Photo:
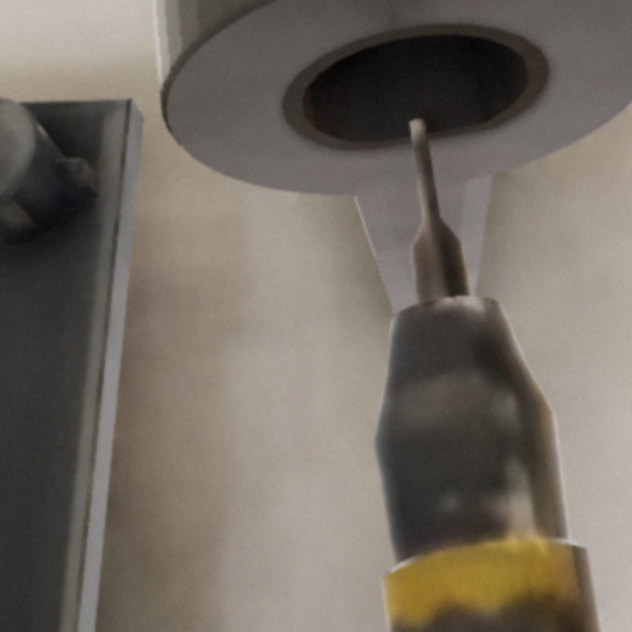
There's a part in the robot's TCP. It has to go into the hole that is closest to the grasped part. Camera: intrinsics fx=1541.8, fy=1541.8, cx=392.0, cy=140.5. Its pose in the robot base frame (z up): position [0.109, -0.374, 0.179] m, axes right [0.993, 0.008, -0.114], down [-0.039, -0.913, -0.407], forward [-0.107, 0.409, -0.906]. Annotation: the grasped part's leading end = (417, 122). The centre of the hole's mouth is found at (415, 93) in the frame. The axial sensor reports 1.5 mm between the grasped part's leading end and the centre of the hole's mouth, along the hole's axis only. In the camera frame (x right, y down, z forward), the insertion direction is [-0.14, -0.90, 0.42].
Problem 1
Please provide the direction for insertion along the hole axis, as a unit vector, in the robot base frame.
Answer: [-0.15, 0.99, 0.00]
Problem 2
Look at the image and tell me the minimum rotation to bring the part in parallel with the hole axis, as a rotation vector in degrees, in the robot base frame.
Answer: [0, 0, 1]
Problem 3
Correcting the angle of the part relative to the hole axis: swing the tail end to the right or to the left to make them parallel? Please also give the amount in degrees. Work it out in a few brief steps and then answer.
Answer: Leading end at (417, 122)
30 mm back along its center line: (471, 486)
If it were straight, that would be at (477, 485)
The difference has a component of 5.4 px to the left
At about 13.59 px/mm, that's 5.4 / 13.59 = 0.4 mm
Its tail end leans asin(0.4 / 30) = 1° that way, so its leading end points to the right
Answer: 1° right
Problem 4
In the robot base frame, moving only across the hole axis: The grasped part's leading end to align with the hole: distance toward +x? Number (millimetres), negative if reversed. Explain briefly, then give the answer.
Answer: Move to the right ≈ 0.3 mm, along [0.99, 0.15, -0.03]
Move away from the viewer ≈ -2.3 mm, along [-0.03, 0.00, -1.00]
x: 0.3 × 0.99 + -2.3 × -0.03 = 0.4 mm
Answer: 0.4
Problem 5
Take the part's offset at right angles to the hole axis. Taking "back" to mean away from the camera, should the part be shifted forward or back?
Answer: forward
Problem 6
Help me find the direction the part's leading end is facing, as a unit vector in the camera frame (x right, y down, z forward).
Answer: [-0.13, -0.90, 0.42]
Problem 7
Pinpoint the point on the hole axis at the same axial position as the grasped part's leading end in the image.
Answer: (418, 109)
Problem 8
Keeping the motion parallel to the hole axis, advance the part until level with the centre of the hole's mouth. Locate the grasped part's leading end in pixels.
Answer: (414, 106)
